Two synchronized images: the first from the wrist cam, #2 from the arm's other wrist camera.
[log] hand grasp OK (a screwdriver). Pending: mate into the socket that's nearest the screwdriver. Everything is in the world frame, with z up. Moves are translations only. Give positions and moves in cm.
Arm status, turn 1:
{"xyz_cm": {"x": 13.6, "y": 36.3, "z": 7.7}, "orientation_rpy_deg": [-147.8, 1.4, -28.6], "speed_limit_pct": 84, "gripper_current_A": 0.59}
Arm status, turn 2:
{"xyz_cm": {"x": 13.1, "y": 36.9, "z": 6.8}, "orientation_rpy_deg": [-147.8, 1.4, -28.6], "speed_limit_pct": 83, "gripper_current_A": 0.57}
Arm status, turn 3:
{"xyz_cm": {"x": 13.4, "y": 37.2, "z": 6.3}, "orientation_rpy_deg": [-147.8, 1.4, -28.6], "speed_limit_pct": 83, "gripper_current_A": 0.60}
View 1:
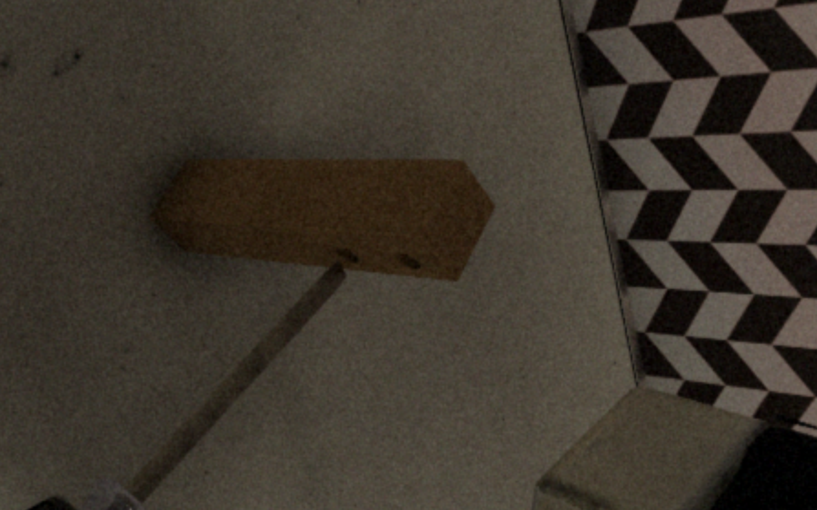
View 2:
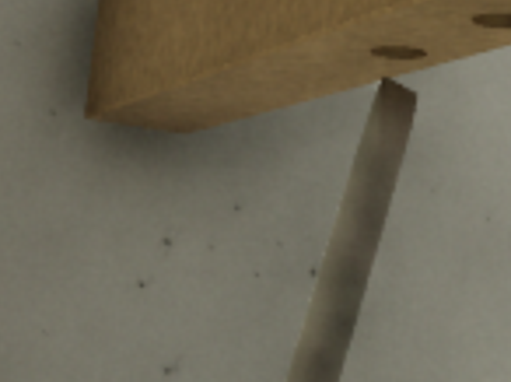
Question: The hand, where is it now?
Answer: {"x": 13.4, "y": 37.2, "z": 6.3}
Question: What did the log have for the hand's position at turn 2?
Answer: {"x": 13.1, "y": 36.9, "z": 6.8}
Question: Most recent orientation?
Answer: [-147.8, 1.4, -28.6]
